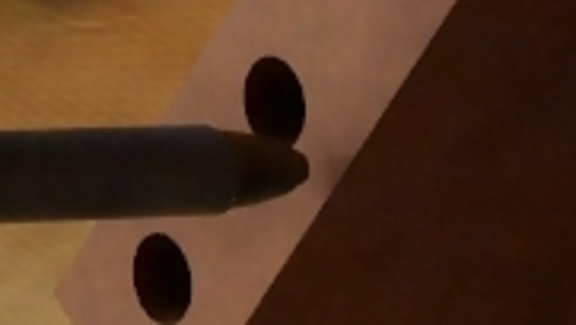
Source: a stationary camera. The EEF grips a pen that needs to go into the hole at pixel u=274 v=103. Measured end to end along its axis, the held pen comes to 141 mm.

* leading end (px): [303, 167]
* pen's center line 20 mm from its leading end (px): [153, 172]
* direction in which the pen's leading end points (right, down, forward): [0.82, -0.02, 0.57]
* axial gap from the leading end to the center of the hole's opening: 2.9 mm
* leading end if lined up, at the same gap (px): [254, 105]
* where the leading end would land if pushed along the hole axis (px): [323, 165]
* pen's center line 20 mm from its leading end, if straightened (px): [160, 181]

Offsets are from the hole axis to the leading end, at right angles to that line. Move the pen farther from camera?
Yes

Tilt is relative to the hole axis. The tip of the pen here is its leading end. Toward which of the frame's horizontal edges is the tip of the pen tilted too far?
Toward the bottom edge

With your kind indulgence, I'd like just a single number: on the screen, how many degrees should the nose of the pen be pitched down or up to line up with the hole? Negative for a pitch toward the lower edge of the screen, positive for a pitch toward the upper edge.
+3°

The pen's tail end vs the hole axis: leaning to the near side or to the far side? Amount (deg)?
3 degrees to the far side

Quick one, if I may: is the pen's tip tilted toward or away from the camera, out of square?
Toward

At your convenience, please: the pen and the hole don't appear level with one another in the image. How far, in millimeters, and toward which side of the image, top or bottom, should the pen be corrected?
Toward the top, 7.2 mm

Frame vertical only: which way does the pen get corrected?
Toward the top
